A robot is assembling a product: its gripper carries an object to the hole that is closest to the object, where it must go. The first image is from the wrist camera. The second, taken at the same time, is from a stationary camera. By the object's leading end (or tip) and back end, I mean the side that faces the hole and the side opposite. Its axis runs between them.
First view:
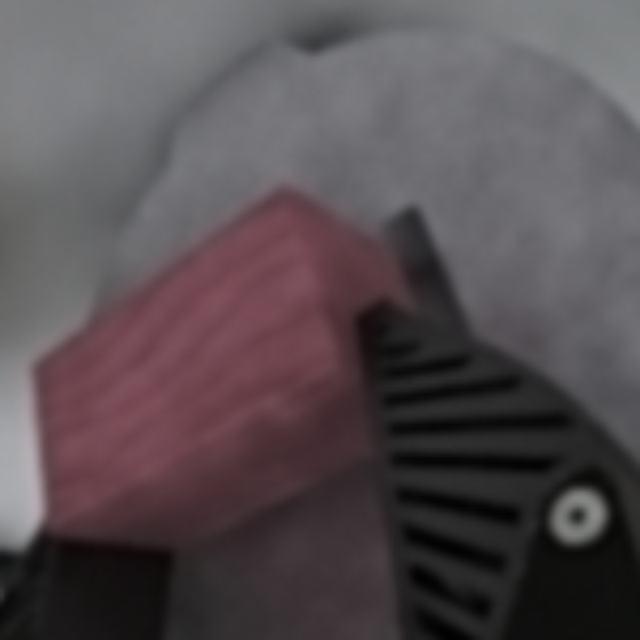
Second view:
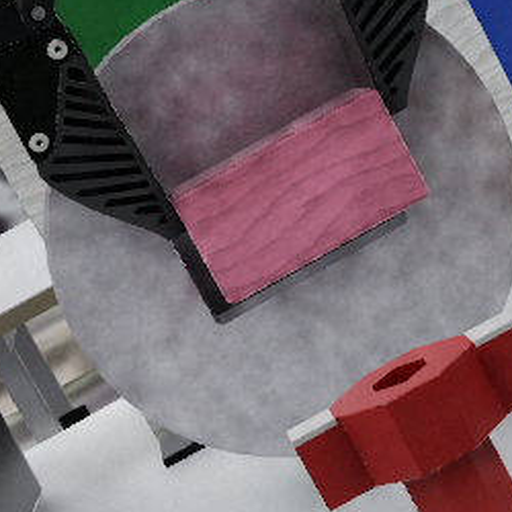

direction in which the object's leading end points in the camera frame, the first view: [0.63, 0.29, 0.72]
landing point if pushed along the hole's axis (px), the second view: (287, 188)
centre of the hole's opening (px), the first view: (305, 358)
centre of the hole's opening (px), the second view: (285, 223)
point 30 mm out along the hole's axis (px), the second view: (297, 233)
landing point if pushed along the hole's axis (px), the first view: (294, 409)
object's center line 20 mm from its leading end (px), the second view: (296, 194)
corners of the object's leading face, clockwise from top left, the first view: (153, 399), (395, 248), (459, 415), (180, 552)
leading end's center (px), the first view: (284, 406)
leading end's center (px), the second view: (289, 189)
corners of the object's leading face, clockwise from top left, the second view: (165, 191), (357, 85), (410, 187), (221, 292)
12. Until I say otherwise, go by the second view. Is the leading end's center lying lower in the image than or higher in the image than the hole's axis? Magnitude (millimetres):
10.2 mm higher
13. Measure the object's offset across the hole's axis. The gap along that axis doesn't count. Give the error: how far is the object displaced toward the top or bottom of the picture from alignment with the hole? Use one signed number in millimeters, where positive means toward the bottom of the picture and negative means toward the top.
-10.2 mm
